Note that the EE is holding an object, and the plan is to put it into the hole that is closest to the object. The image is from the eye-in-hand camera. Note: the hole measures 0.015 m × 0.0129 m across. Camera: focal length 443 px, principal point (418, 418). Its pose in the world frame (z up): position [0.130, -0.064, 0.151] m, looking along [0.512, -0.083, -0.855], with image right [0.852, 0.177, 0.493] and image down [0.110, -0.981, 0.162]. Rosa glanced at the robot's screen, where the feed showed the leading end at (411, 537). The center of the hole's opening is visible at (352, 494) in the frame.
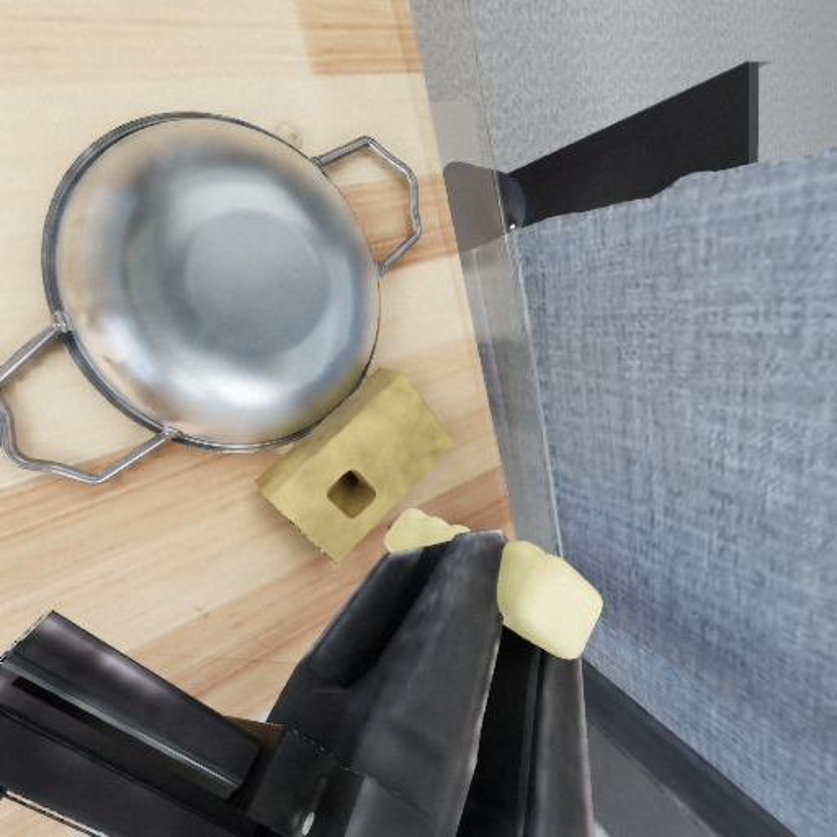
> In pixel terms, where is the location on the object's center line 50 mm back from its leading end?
(550, 600)

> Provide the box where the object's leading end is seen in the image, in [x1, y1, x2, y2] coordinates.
[378, 503, 442, 571]

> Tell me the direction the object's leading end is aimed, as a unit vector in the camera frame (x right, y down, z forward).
[-0.43, 0.05, 0.90]

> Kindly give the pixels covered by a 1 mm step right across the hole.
2.9

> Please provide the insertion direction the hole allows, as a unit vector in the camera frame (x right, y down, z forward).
[-0.49, -0.16, 0.85]

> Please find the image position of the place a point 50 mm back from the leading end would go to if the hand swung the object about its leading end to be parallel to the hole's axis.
(567, 664)

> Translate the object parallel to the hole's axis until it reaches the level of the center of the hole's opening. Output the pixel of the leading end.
(352, 489)

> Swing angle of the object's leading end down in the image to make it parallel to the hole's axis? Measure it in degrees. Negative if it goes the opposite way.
-12.7

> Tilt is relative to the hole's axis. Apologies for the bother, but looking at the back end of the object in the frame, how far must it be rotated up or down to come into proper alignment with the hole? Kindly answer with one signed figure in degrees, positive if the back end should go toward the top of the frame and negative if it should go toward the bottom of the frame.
-12.7°

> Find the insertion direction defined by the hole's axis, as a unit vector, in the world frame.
[0.00, 0.00, -1.00]

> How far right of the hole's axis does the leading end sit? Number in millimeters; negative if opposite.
0.3

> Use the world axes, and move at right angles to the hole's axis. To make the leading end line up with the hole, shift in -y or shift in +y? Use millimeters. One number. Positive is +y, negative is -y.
-1.6

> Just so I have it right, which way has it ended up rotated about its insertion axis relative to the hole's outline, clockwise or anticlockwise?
Anticlockwise

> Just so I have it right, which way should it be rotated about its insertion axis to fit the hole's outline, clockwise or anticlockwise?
Clockwise

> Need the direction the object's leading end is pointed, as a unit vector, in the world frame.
[0.10, -0.20, -0.97]

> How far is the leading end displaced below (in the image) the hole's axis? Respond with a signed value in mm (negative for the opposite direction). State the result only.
-1.6

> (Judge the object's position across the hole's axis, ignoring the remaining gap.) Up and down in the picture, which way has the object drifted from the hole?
Up
